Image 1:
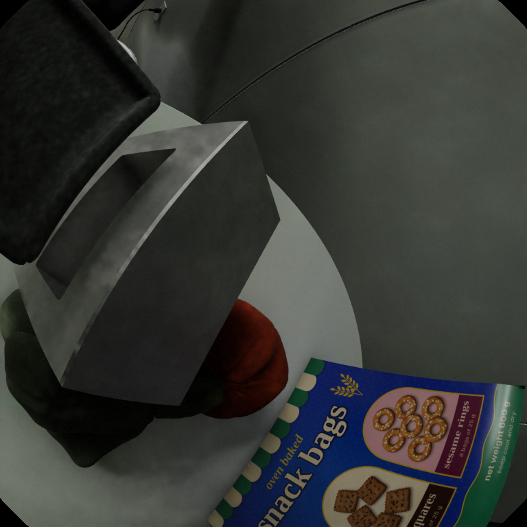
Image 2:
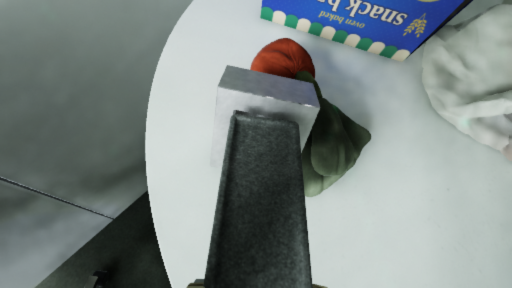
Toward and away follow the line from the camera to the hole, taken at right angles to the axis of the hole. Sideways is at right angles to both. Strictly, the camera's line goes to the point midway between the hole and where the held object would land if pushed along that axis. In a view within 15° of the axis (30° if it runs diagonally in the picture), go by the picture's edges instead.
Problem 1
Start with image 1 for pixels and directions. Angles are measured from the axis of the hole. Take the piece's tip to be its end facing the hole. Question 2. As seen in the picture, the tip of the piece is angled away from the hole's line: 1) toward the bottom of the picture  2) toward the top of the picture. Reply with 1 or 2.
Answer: 2

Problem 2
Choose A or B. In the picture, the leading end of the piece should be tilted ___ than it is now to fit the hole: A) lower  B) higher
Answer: A

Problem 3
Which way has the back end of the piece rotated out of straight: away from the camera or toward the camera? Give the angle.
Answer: Away from the camera, 12°

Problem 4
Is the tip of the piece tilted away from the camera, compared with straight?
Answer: No

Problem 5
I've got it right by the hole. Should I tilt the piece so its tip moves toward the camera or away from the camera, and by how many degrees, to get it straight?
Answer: Tip away from the camera, 12°

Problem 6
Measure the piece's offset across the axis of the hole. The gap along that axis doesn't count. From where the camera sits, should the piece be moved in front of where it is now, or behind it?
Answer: behind

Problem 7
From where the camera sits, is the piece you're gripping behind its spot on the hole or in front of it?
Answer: In front
